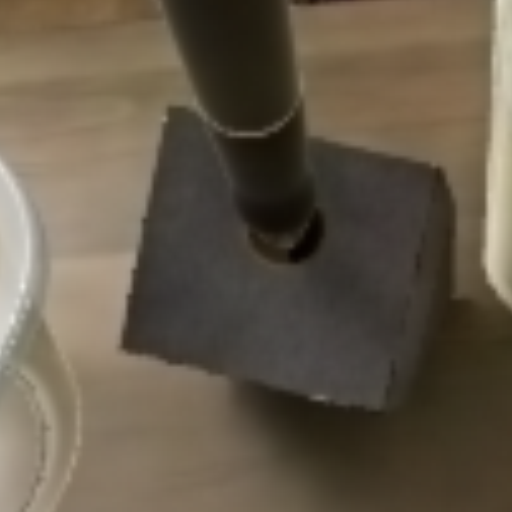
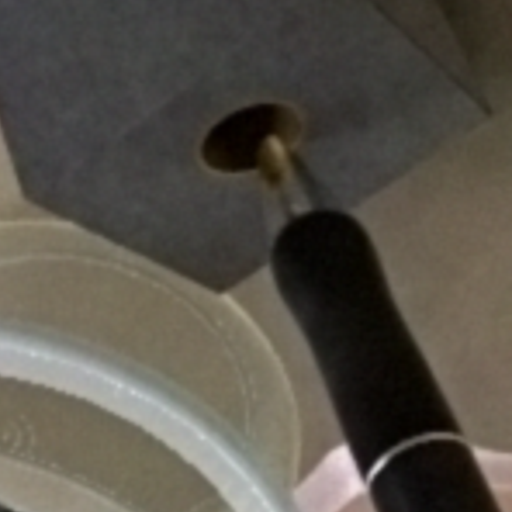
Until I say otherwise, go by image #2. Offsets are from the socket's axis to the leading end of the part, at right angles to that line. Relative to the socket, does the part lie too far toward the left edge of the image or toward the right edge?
It lies too far toward the right edge.
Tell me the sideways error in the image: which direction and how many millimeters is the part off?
Right, 2 mm
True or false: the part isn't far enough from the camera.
False
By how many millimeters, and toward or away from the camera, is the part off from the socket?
2 mm away from the camera.
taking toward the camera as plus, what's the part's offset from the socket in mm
-2 mm
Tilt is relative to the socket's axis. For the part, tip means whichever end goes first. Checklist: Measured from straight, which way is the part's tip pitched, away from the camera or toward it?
The tip is pitched 14.6° away from the camera.
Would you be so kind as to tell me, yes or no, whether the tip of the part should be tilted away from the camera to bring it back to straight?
No
